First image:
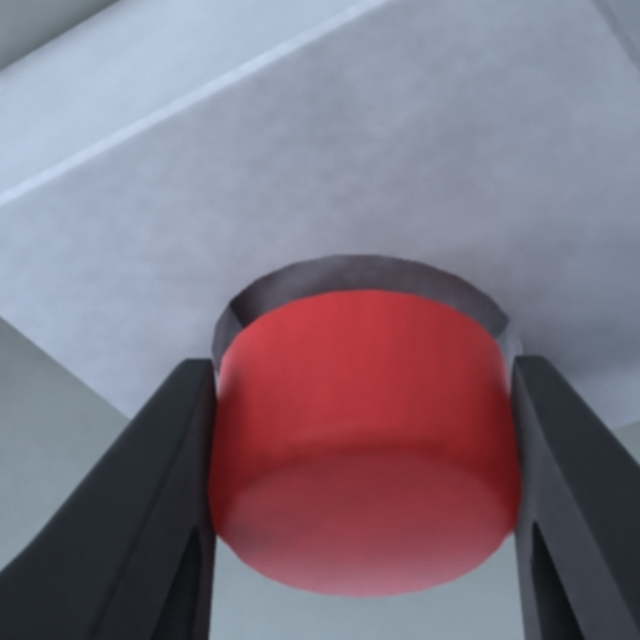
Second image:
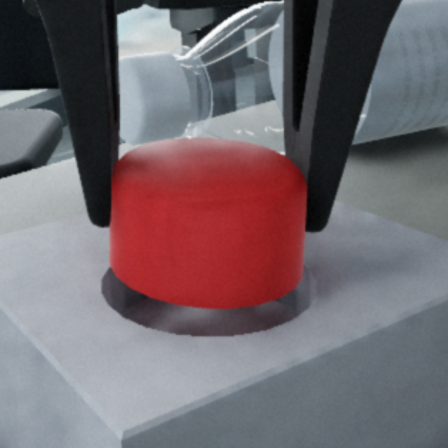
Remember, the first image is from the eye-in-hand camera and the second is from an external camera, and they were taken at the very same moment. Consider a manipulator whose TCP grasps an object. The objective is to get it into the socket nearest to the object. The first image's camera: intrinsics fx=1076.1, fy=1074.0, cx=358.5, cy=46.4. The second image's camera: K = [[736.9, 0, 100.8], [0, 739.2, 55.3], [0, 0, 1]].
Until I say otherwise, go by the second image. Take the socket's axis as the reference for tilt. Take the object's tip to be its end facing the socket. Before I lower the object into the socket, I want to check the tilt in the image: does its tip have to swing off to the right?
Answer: Yes
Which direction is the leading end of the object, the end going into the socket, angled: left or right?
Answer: left
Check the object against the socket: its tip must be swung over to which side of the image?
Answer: Right
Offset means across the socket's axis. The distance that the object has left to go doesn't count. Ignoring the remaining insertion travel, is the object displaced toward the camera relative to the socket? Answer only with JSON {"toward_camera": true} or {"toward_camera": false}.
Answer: {"toward_camera": false}
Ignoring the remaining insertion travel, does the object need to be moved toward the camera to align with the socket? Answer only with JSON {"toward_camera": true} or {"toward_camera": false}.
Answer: {"toward_camera": true}
